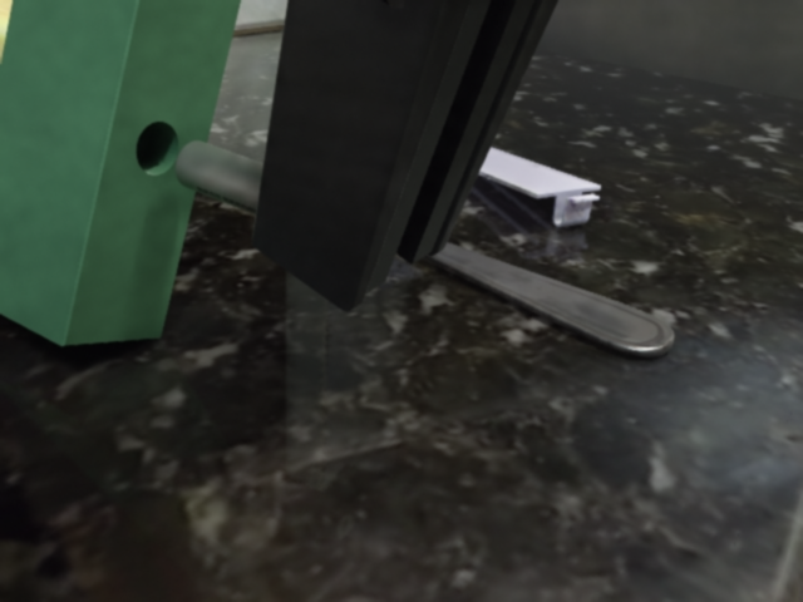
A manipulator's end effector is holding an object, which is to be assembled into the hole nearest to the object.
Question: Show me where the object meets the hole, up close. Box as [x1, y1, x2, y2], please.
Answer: [80, 30, 270, 220]
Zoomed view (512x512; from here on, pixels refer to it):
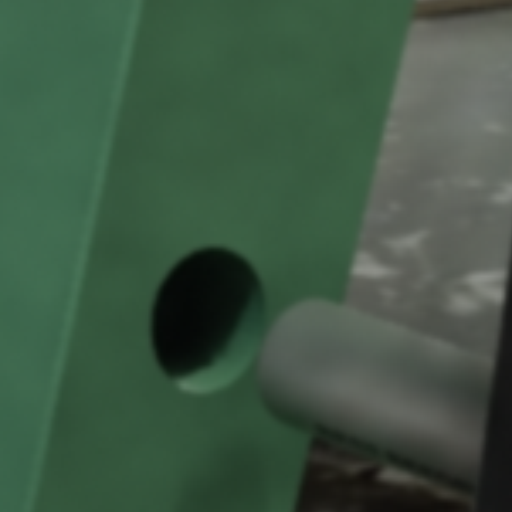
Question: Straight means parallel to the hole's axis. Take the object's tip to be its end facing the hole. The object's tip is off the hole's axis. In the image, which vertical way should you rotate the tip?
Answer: Down
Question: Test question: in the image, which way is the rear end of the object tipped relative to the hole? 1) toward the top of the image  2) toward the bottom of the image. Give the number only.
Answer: 2
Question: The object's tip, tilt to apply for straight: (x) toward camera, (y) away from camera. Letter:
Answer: y
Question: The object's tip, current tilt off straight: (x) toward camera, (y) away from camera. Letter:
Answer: x
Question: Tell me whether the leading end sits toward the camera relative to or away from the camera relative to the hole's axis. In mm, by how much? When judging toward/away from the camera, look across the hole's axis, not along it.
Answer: away, 5 mm
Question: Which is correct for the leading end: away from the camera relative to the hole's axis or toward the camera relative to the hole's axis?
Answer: away
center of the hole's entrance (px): (210, 320)
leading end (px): (298, 360)
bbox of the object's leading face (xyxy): [249, 295, 345, 423]
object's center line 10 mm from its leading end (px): (395, 396)
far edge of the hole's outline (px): (262, 337)
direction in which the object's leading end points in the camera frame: [-0.86, -0.35, 0.38]
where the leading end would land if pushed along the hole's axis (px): (253, 345)
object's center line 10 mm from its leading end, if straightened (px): (393, 390)
